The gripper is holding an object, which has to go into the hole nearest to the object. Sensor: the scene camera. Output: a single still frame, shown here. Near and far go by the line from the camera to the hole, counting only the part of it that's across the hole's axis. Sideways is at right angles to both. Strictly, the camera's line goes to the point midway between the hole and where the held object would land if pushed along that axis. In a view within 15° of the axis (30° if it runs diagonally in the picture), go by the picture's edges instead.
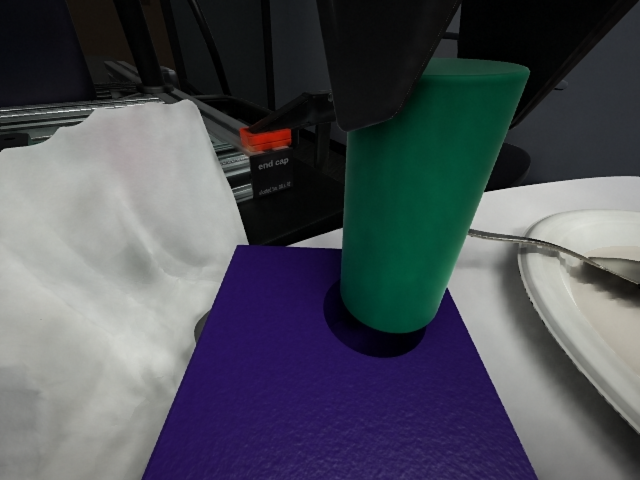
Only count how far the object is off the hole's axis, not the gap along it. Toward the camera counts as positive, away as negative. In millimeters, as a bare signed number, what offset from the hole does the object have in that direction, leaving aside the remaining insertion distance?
-7
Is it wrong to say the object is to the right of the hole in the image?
No
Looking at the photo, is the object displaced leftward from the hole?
No
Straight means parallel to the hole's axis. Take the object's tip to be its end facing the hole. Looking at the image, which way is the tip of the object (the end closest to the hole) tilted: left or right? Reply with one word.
right
